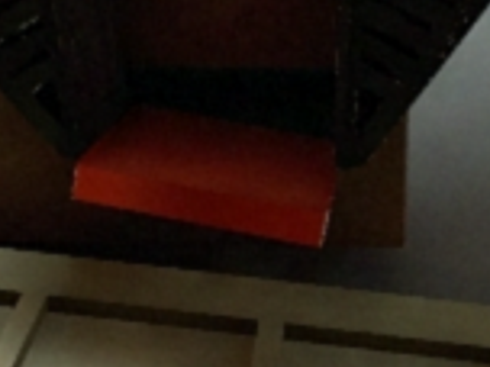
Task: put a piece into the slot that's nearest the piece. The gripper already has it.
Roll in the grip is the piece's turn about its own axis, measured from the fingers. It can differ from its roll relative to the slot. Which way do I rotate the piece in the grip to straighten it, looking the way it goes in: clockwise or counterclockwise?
counterclockwise

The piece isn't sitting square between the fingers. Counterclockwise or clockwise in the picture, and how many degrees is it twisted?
Clockwise, 10.0°

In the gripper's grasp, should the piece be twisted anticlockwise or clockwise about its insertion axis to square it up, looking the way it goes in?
Anticlockwise

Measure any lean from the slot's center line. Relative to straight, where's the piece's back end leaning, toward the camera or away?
It's leaning toward the camera.

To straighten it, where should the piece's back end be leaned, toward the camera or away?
It should be leaned away from the camera.

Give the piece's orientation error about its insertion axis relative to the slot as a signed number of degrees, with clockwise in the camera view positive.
10.4°

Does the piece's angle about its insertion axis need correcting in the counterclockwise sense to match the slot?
Yes.

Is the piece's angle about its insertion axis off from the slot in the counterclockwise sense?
No.

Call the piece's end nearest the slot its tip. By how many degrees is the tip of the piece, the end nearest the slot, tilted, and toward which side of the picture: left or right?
4.3° to the right

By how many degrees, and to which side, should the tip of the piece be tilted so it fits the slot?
4.3° to the left

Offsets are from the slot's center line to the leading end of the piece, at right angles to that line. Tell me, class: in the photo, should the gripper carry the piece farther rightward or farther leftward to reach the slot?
It should carry it farther leftward.

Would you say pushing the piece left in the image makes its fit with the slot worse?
No

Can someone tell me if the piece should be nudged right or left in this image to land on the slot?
It should be nudged left.
